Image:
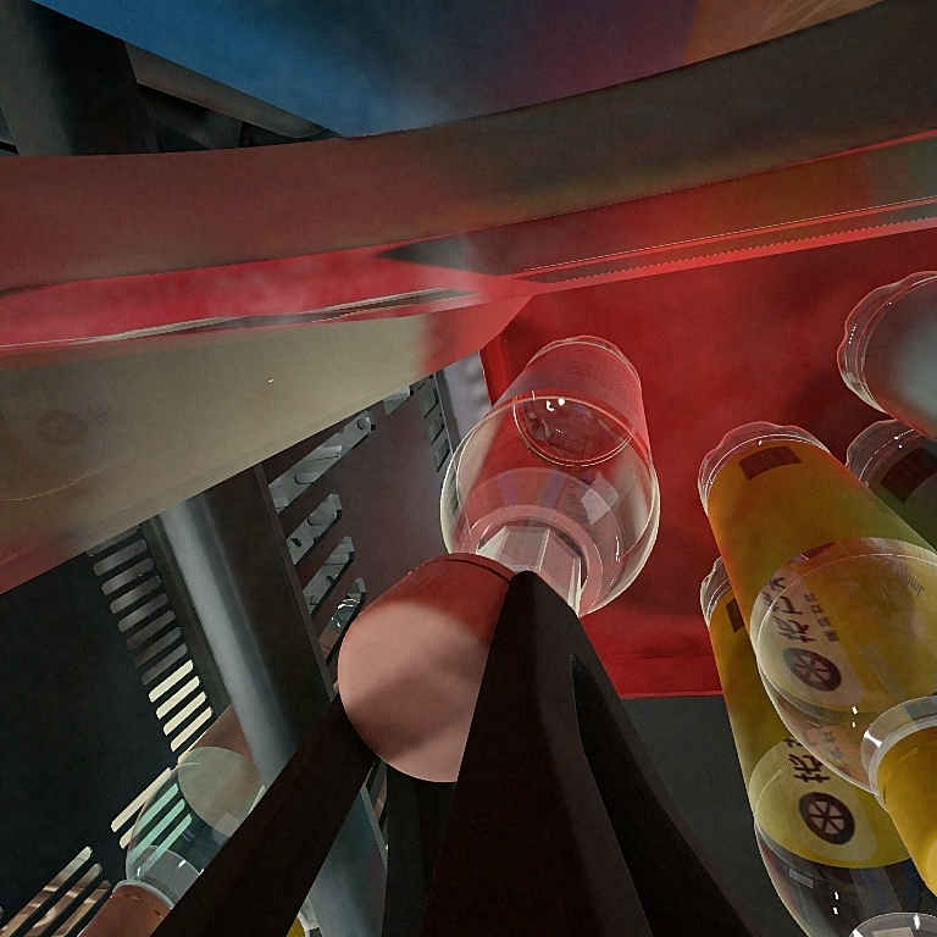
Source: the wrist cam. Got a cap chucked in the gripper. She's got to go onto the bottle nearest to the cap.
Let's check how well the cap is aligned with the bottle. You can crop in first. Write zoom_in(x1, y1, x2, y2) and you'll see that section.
zoom_in(290, 450, 620, 780)
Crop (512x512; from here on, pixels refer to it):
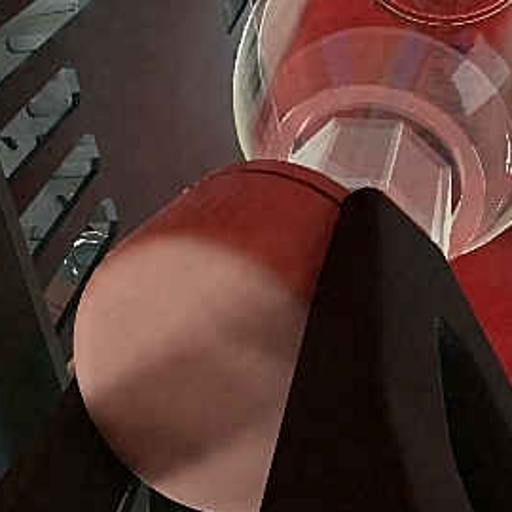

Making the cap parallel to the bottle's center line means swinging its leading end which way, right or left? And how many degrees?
left, 9 deg

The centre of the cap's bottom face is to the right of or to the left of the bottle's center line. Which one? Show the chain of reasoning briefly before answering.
Leading end at (277, 286), bottle at (350, 259)
Gap along the axis ≈ 12.5 mm
Pushed straight on, it lands at (300, 228)
Its miss has a component of 57.7 px left
Scale that way ≈ 8.11 px/mm
Offset = 57.7 / 8.11 = 7.1 mm
So: left

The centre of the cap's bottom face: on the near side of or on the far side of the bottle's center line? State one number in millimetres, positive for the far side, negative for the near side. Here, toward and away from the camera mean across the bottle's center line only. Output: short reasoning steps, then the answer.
Leading end at (277, 286), bottle at (350, 259)
Gap along the axis ≈ 12.5 mm
Pushed straight on, it lands at (300, 228)
Its miss has a component of 11.3 px to the near side
Scale that way ≈ 6.83 px/mm
Offset = 11.3 / 6.83 = 1.7 mm
So: -1.7

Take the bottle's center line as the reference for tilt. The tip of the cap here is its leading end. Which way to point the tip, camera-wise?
Toward the camera.

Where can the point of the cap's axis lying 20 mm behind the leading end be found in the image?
(202, 378)

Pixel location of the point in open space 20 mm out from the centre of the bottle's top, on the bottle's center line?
(320, 364)

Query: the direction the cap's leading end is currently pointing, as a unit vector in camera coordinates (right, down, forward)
[0.34, -0.17, 0.92]

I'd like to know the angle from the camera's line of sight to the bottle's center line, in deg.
34 deg

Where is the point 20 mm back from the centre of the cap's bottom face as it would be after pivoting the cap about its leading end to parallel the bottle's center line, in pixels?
(227, 411)
